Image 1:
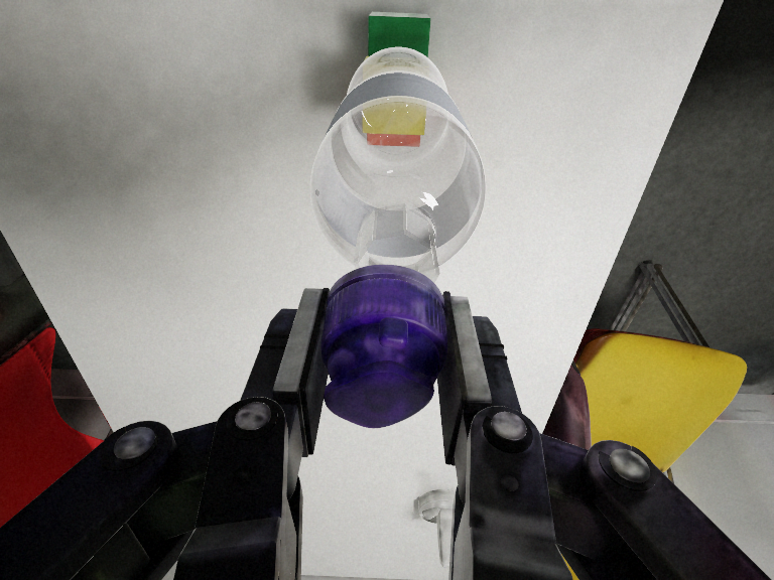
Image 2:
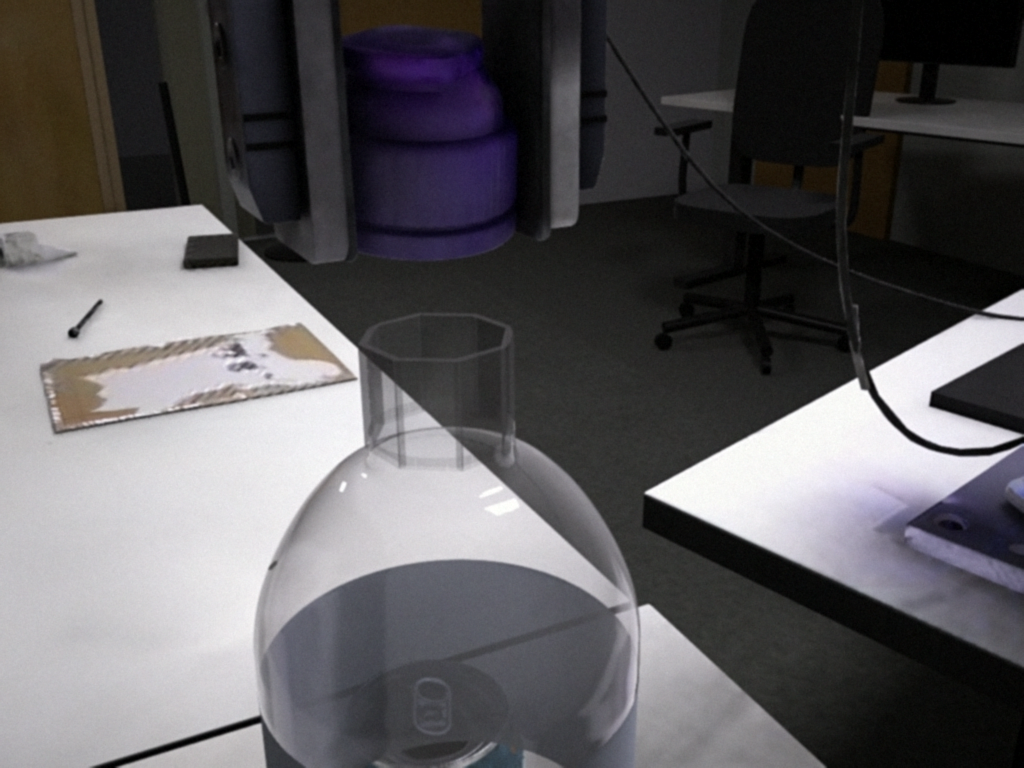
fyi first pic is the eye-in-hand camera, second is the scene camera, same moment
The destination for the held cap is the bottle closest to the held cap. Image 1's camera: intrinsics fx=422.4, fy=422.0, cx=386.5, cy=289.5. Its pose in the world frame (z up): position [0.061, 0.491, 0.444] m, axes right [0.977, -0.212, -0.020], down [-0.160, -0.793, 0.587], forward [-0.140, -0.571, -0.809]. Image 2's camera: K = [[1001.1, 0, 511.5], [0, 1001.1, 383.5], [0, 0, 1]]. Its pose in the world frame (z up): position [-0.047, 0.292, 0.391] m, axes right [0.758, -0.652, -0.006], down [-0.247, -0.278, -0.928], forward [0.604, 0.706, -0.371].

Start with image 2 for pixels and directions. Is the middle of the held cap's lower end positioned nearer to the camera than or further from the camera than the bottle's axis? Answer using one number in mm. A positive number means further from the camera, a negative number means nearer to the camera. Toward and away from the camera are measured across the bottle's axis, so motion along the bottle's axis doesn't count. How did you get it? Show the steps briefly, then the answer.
Image 2: leading end at [415, 223], bottle at [436, 335]
Image 1: leading end at [385, 309], bottle at [397, 268]
Let g be the gap along the axis, d the offset away from image 2's camera, and s the offset to the right in image 2
s ≈ -2.8 mm
In image 2 it looks 17.9 mm out along the axis: 0.95 g + 0.32 d = 17.9
In image 1 it looks 10.8 mm out along the axis: 0.55 g - 0.76 d + 0.34 s = 10.8
Solving: g = 19.3 mm, d = -1.5 mm
=> -1.5

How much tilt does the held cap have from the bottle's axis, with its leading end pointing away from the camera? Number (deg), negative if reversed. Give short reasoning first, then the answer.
If it were straight, the held cap would be seen about 77° from end-on
It's seen about 70° from end-on
Its back end leans 77 - 70 = 7° nearer to the camera, so its leading end points further from the camera
=> 7

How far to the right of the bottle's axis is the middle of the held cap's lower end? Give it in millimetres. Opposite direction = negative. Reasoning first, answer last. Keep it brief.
Leading end at [415, 223], bottle at [436, 335]
Gap along the axis ≈ 19.5 mm
Pushed straight on, it lands at [420, 338]
Its miss has a component of 16.6 px to the left
Scale that way ≈ 5.97 px/mm
Offset = 16.6 / 5.97 = 2.8 mm
=> -2.8
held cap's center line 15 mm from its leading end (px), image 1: [383, 353]
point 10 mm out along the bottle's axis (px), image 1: [397, 287]
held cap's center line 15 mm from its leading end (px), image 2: [416, 130]
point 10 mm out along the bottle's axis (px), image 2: [434, 277]
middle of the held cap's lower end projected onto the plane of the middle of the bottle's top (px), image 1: [386, 269]

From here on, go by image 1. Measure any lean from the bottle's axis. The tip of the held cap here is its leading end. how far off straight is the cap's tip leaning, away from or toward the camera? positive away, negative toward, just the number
-8°
